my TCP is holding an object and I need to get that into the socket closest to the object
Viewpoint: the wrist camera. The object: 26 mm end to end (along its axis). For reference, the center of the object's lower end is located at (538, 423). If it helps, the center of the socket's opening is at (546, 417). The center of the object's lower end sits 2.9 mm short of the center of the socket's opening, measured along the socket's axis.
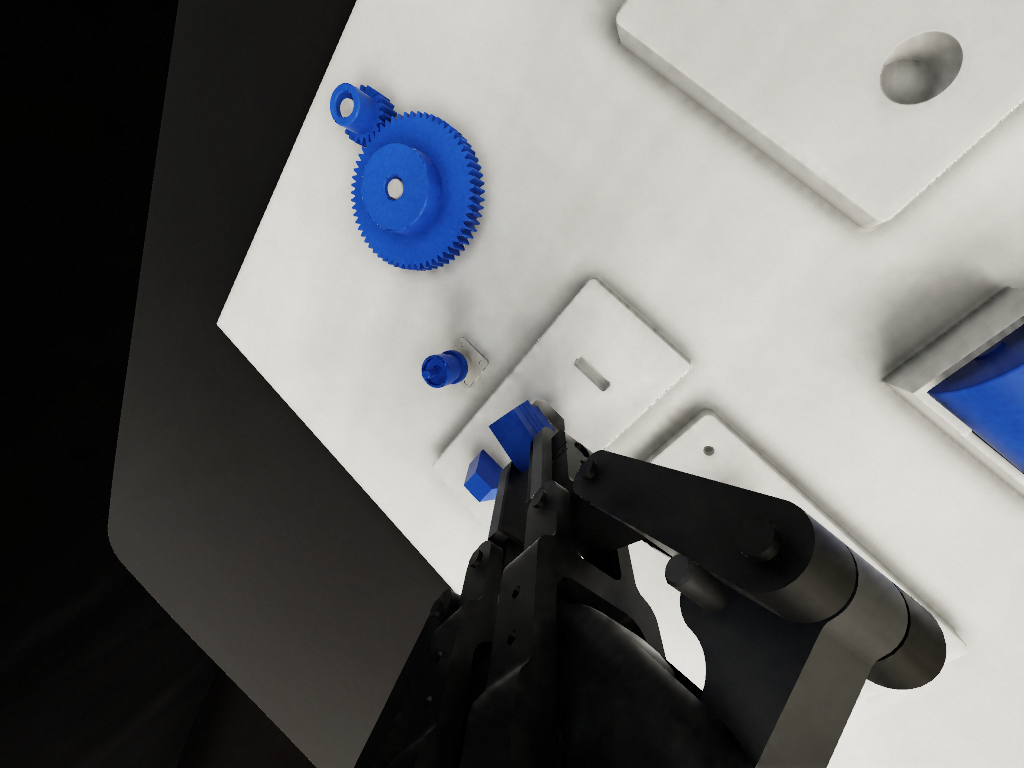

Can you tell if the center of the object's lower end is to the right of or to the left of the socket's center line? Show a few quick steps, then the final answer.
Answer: Leading end at (538, 423), socket at (546, 417)
Gap along the axis ≈ 2.9 mm
Pushed straight in, it lands at (541, 421)
Its miss has a component of 5.4 px left
Scale that way ≈ 2.28 px/mm
Offset = 5.4 / 2.28 = 2.4 mm
So: Left
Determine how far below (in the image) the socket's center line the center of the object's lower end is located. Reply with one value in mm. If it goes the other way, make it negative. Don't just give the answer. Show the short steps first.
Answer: Leading end at (538, 423), socket at (546, 417)
Gap along the axis ≈ 2.9 mm
Pushed straight in, it lands at (541, 421)
Its miss has a component of 4.1 px toward the bottom of the picture
Scale that way ≈ 2.29 px/mm
Offset = 4.1 / 2.29 = 1.8 mm
So: +1.8
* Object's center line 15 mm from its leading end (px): (526, 433)
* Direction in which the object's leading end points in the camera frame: [0.37, -0.17, 0.91]
